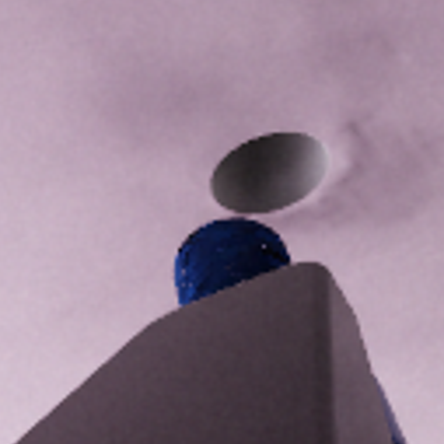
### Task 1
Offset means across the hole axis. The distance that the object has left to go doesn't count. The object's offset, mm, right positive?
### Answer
-4.7 mm

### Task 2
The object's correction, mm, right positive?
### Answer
4.7 mm

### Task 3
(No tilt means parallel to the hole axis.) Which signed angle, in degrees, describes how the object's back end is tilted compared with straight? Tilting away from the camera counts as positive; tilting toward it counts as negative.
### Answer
-26°

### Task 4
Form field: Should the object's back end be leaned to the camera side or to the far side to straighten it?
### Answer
The back end should be leaned 26° to the far side.

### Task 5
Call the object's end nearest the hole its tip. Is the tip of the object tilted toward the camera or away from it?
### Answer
away

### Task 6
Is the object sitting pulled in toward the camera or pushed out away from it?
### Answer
Pulled in toward the camera, 3.3 mm.

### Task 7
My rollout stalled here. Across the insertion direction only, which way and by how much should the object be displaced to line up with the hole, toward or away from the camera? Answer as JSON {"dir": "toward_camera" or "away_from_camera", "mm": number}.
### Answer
{"dir": "away_from_camera", "mm": 3.3}
